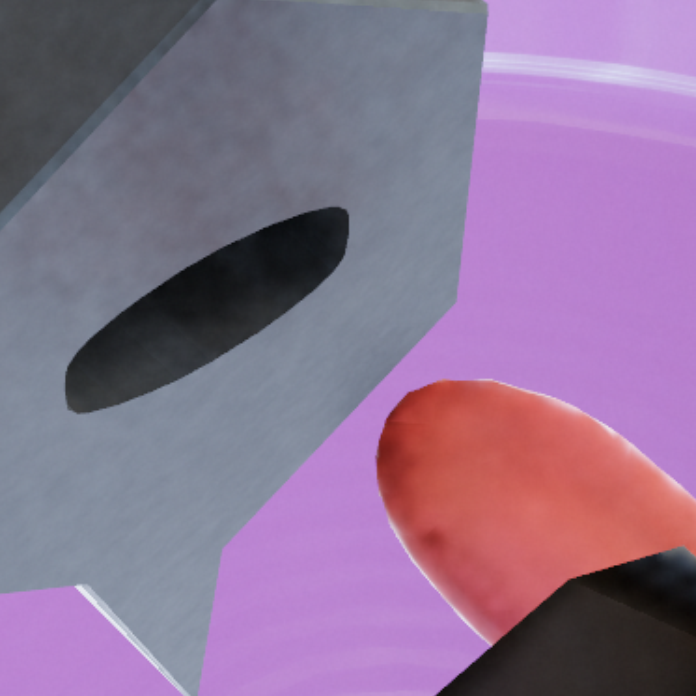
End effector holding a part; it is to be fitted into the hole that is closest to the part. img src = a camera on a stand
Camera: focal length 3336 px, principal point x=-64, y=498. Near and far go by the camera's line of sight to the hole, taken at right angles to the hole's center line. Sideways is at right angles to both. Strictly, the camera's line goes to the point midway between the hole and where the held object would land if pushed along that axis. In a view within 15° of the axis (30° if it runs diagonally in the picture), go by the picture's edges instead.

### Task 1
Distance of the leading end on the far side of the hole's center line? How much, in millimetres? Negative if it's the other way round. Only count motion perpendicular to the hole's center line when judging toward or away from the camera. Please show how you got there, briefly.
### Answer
Leading end at x=409, y=395, hole at x=209, y=309
Gap along the axis ≈ 8.7 mm
Pushed straight in, it lands at x=328, y=325
Its miss has a component of 99.4 px away from the camera
Scale that way ≈ 7.59 px/mm
Offset = 99.4 / 7.59 = 13.1 mm
So: 13.1
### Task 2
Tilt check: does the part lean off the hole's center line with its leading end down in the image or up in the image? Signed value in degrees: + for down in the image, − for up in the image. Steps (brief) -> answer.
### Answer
Leading end at x=409, y=395
10 mm back along its center line: x=504, y=488
If it were straight, that would be at x=506, y=478
The difference has a component of 8.1 px down in the image
At about 14.74 px/mm, that's 8.1 / 14.74 = 0.5 mm
Its back end leans asin(0.5 / 10) = 3° that way, so its leading end points up in the image
So: -3
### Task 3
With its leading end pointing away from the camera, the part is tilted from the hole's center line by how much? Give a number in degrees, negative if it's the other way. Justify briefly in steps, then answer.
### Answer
If it were straight, the part would be seen about 61° from end-on
It's seen about 65° from end-on
Its back end leans 65 - 61 = 4° away from the camera, so its leading end points toward the camera
So: -4
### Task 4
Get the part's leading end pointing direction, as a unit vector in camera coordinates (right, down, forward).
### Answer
[-0.58, -0.65, 0.48]
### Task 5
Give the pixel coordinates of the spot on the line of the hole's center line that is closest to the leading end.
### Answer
x=291, y=382
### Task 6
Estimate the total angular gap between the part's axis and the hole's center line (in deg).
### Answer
6°
